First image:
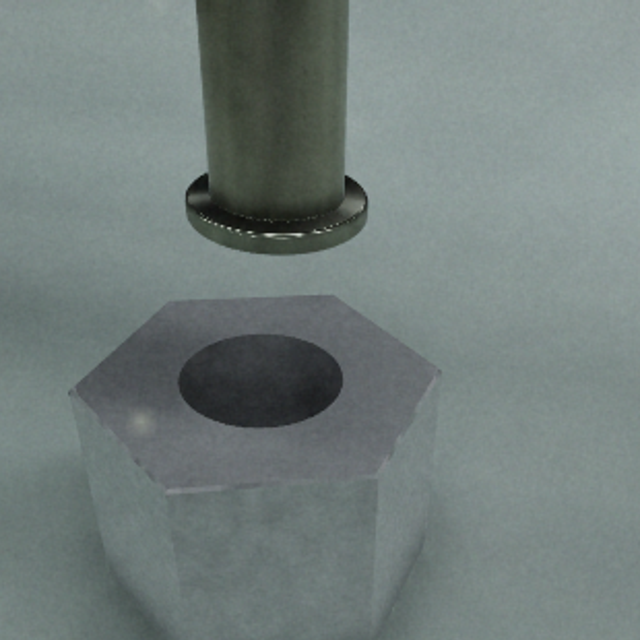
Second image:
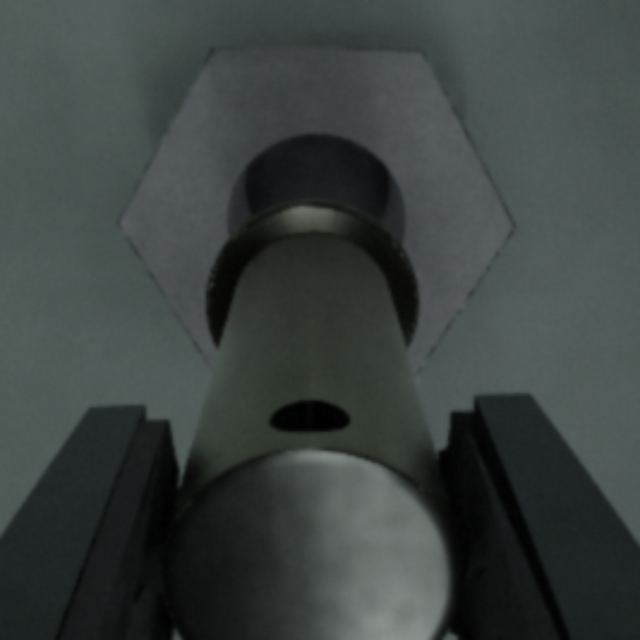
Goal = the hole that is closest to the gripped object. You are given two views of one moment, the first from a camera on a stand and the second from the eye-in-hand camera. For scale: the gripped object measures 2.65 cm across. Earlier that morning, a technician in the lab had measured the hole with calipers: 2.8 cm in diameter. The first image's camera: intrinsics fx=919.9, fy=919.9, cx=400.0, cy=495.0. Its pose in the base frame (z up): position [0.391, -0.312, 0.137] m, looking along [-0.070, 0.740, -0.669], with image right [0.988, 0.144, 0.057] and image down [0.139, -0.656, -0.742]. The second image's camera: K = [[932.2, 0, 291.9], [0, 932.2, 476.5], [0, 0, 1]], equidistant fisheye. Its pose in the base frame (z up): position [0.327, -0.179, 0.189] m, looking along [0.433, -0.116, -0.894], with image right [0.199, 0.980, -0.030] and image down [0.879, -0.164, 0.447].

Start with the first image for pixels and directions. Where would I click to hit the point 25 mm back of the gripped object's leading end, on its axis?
[273, 33]

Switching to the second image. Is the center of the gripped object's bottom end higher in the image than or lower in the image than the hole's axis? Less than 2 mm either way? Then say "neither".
lower

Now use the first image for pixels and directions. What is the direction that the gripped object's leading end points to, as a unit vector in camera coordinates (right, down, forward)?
[-0.07, 0.75, 0.66]

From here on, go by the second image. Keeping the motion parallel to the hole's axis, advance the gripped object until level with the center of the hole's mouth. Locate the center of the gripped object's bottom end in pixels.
[314, 248]

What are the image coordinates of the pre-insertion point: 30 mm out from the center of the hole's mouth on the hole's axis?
[314, 266]

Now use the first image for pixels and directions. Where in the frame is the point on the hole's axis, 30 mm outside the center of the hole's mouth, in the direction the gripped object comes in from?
[252, 212]

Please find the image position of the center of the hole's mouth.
[261, 378]

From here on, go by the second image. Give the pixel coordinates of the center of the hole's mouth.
[316, 222]

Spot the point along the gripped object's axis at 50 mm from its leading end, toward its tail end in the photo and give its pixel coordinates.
[312, 481]

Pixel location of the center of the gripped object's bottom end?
[312, 300]

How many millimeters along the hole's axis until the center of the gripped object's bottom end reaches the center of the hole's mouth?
30.6 mm

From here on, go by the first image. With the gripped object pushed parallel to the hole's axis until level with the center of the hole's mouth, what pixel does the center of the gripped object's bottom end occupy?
[283, 384]

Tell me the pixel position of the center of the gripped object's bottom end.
[278, 215]

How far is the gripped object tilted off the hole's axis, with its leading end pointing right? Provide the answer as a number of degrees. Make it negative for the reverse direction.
-1

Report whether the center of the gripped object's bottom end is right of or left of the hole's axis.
right

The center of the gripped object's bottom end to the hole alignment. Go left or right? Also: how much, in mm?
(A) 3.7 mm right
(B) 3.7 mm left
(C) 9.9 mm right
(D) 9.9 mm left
B
